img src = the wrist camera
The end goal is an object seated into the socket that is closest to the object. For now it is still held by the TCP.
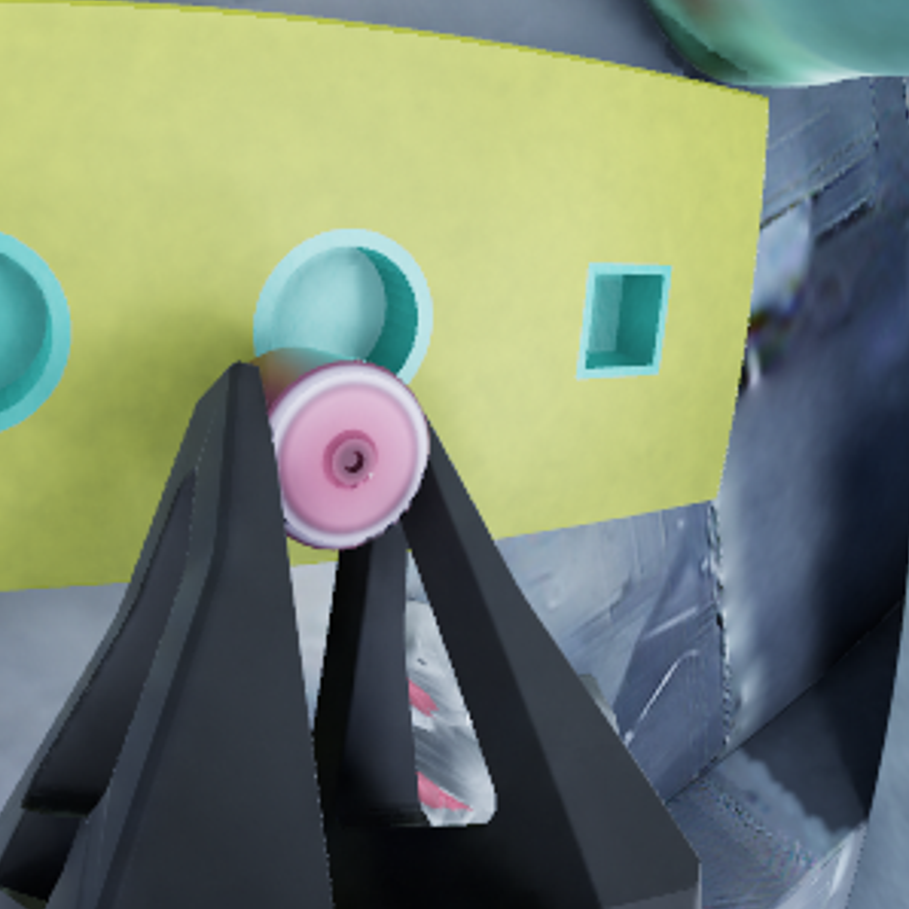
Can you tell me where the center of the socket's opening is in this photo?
(346, 326)
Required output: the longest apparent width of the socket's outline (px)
161 px
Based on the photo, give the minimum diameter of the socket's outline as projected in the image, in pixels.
144 px
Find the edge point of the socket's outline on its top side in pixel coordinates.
(348, 245)
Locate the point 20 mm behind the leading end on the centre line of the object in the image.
(350, 459)
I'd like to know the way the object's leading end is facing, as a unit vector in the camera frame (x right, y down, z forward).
[-0.34, -0.09, 0.93]
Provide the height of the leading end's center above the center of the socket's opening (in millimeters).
11.9 mm
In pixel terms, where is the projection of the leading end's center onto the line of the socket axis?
(377, 342)
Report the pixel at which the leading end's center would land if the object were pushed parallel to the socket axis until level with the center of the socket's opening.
(267, 408)
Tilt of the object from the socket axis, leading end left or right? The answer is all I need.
left
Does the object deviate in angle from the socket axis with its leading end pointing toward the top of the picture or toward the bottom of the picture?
down
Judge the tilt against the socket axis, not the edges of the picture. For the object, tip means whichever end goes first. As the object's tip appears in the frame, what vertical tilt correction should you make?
Tip tilted up
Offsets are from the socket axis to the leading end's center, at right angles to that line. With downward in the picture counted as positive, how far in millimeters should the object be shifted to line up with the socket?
-12.7 mm
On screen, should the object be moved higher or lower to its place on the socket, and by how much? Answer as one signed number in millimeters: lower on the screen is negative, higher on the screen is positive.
+12.7 mm
